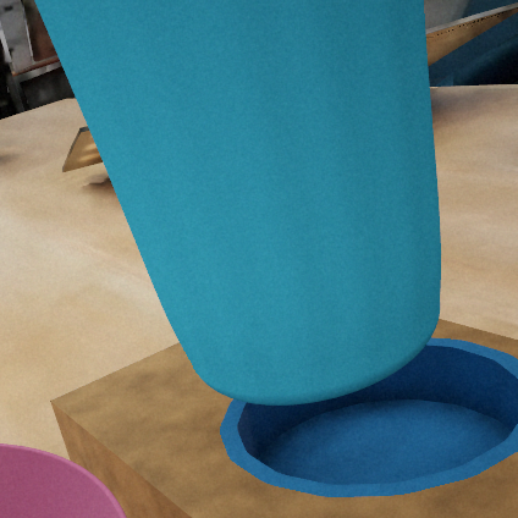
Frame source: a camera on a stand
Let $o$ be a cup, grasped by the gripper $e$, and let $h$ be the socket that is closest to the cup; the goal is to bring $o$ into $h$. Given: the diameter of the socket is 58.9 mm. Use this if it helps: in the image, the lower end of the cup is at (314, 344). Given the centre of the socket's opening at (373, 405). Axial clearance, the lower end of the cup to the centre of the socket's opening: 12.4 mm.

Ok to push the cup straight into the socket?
No. Tilt the cup's tail end 3 degrees to the right and 4 degrees away from the viewer, pivoting on its bottom. Shift the cup 10.4 mm to the right and 9.1 mm toward the viewer. Then push it straight in.
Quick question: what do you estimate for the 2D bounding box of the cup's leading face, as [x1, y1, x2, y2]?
[203, 289, 434, 410]
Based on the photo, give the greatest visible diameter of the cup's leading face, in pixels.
235 px
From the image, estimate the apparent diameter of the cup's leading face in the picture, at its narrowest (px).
111 px
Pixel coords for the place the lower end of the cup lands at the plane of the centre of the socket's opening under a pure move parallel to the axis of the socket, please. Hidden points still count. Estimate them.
(322, 393)
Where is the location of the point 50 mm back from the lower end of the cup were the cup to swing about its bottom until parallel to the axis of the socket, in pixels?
(274, 117)
